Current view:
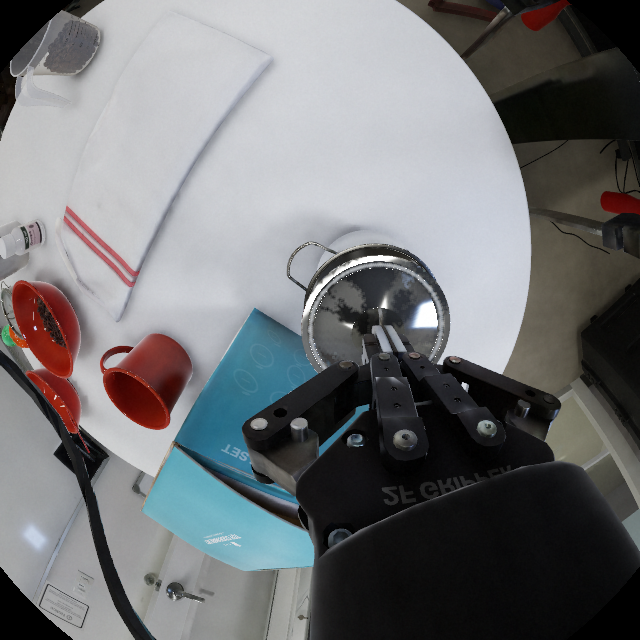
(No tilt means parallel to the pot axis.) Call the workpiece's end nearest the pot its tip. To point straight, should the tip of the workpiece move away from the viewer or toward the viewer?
toward

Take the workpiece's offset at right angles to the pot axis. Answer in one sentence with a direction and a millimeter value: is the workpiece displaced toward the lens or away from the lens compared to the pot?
It is displaced 6.8 mm away from the lens.

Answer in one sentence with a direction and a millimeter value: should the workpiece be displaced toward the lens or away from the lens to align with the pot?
It should be displaced 6.8 mm toward the lens.

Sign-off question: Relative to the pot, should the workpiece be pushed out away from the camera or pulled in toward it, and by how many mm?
In toward the camera, 6.8 mm

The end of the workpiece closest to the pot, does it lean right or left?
It leans left.

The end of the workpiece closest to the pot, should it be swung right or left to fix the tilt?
It should be swung right.

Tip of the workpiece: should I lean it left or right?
Right.
